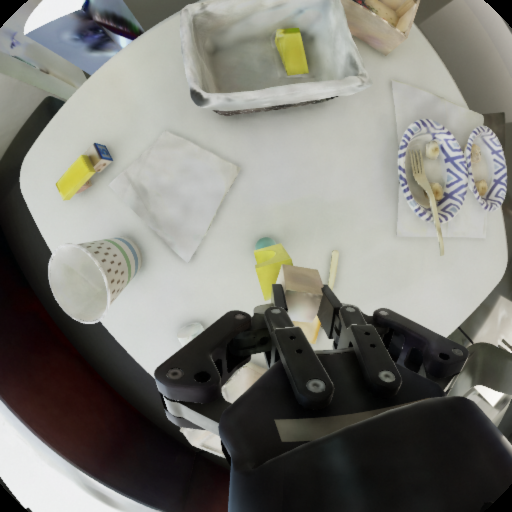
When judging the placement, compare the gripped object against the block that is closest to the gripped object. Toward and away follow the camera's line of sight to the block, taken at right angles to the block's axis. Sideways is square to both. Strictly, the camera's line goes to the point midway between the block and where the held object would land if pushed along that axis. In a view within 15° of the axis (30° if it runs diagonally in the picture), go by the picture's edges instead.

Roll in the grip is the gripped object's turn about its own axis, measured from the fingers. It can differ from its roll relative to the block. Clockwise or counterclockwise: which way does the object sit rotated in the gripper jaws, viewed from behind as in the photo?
Clockwise
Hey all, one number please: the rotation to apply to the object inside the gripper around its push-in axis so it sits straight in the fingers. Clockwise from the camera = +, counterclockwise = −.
-10°
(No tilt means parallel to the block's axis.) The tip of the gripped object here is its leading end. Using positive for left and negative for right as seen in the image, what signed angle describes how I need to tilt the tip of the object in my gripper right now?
9°
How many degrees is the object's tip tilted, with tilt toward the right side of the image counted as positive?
9°
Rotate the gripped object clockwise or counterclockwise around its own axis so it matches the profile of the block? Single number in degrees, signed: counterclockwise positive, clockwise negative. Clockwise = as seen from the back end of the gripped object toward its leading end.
+27
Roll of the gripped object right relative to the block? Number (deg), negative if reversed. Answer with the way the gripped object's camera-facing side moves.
+27
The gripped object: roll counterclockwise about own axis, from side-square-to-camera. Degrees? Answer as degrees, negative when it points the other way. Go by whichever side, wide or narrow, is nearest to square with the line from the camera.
-26
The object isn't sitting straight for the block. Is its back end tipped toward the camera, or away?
Away
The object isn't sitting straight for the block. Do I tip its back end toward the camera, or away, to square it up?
Toward
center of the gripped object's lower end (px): [294, 281]
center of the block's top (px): [277, 280]
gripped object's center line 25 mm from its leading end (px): [299, 304]
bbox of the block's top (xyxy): [255, 258, 299, 301]
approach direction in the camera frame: [-0.03, -0.25, 0.97]
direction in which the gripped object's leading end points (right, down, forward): [-0.01, -0.55, 0.83]
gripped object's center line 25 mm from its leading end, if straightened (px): [301, 294]
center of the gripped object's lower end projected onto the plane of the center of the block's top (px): [293, 277]
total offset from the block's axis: 12.3 mm
